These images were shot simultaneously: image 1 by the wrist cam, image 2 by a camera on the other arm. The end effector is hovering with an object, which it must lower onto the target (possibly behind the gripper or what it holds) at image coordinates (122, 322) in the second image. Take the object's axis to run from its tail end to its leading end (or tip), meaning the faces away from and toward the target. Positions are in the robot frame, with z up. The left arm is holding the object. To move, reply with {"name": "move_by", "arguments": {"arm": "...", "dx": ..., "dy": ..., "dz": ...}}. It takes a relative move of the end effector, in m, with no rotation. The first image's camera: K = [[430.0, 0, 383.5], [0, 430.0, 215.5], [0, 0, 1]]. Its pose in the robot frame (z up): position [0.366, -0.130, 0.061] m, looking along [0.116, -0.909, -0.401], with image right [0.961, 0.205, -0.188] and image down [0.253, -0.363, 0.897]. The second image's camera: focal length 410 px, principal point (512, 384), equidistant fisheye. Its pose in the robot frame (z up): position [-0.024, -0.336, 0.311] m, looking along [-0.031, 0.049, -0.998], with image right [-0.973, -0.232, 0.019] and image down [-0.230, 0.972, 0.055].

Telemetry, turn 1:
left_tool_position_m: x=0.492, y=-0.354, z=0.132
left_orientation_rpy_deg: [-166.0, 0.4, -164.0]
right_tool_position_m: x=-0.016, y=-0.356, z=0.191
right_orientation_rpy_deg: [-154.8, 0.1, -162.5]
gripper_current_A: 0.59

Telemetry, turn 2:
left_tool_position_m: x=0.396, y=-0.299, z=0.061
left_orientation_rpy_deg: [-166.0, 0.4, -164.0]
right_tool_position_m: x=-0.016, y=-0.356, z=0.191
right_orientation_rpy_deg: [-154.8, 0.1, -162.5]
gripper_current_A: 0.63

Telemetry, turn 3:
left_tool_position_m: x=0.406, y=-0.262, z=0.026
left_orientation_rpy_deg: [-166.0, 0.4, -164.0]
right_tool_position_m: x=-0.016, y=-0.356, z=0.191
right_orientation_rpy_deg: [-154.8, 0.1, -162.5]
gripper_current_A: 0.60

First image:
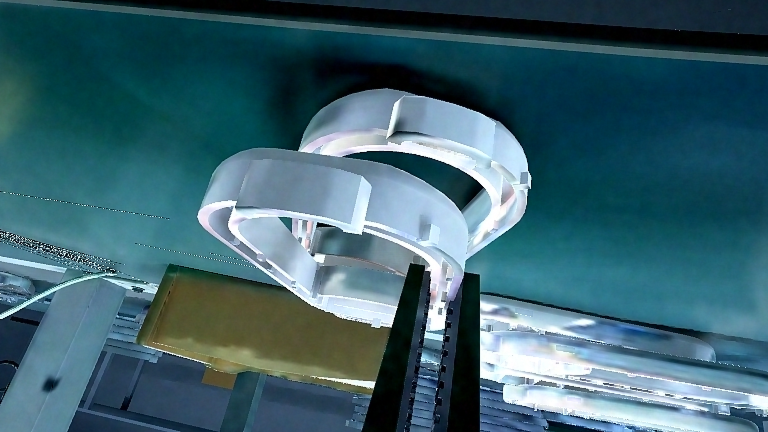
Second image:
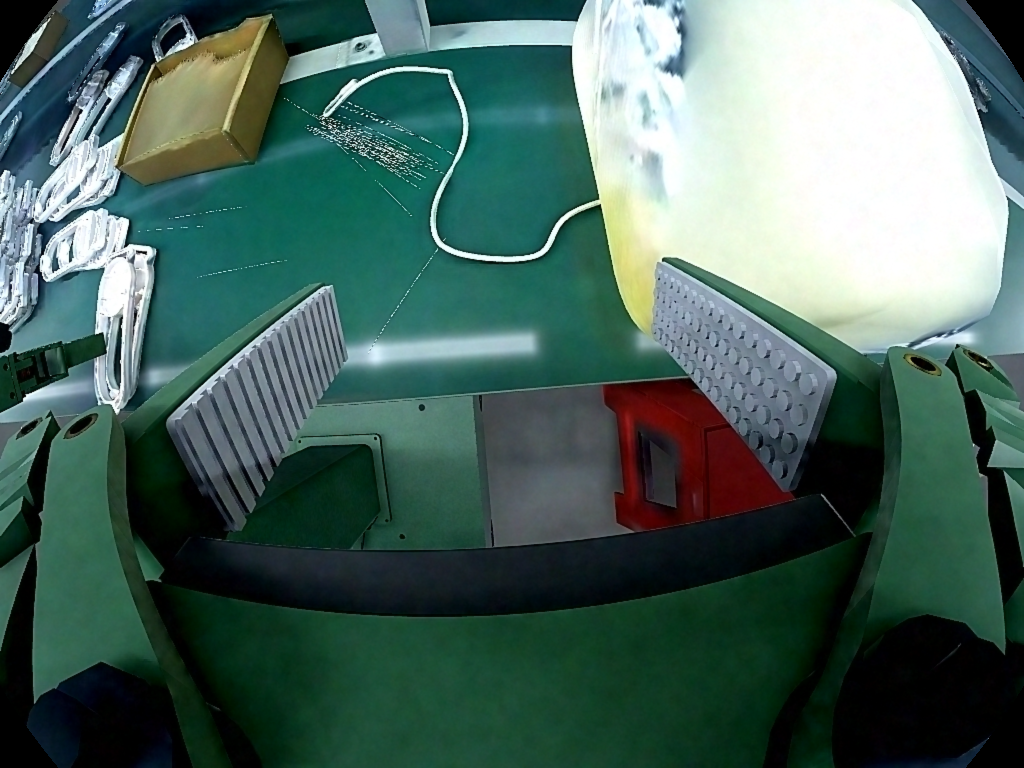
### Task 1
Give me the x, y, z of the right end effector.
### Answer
x=-0.016, y=-0.356, z=0.191
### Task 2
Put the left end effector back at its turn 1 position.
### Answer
{"name": "move_by", "arguments": {"arm": "left", "dx": 0.086, "dy": -0.092, "dz": 0.106}}
